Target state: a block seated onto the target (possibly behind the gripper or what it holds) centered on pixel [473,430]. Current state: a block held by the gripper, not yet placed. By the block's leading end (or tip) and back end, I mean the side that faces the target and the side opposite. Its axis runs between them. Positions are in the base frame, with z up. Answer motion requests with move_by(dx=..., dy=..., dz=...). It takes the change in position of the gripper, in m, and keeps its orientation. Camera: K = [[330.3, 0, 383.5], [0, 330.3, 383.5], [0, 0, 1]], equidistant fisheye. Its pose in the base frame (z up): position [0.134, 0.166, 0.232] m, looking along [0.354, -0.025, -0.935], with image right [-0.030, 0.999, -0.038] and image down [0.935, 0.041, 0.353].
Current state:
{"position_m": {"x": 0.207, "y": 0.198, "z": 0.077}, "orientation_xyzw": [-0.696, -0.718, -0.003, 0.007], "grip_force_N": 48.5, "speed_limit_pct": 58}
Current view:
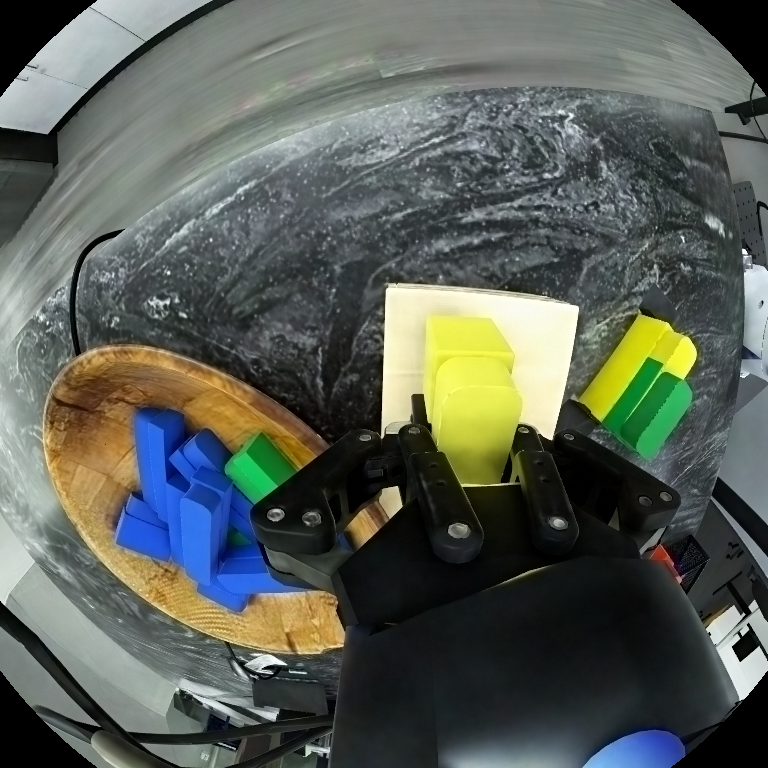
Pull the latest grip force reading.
48.5 N

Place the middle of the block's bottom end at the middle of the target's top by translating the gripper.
move_by(dx=0.023, dy=0.018, dz=-0.010)
